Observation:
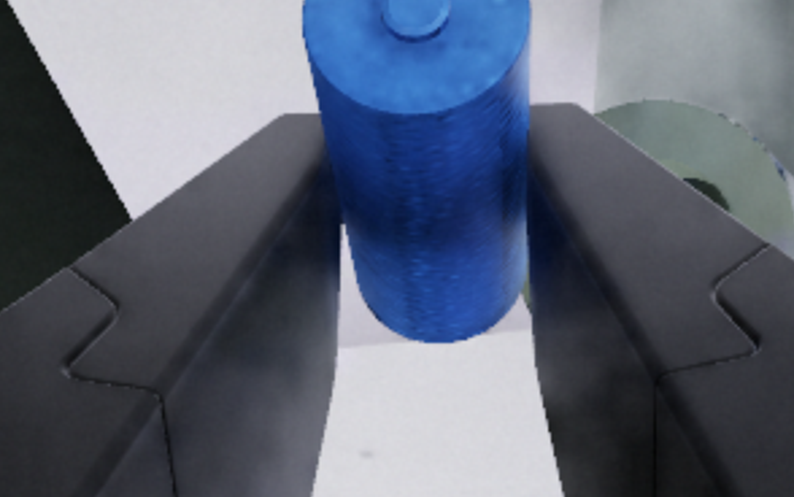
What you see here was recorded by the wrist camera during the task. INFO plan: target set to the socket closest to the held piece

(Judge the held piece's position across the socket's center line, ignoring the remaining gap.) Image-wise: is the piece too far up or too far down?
Too far down

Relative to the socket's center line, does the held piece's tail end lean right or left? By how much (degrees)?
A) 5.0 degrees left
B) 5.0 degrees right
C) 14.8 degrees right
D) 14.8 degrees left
C

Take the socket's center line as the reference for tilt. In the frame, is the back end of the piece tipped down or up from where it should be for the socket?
up

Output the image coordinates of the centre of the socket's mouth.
x=652, y=241

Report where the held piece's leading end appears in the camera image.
x=440, y=263

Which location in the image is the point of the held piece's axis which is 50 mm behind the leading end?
x=410, y=7

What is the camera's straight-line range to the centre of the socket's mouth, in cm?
19.4 cm

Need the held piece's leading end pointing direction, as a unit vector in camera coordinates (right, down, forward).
[0.06, 0.45, 0.89]

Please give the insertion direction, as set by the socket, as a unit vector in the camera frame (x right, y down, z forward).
[0.32, 0.24, 0.92]

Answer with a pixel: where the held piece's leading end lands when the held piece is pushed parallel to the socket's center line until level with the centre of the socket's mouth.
x=517, y=290
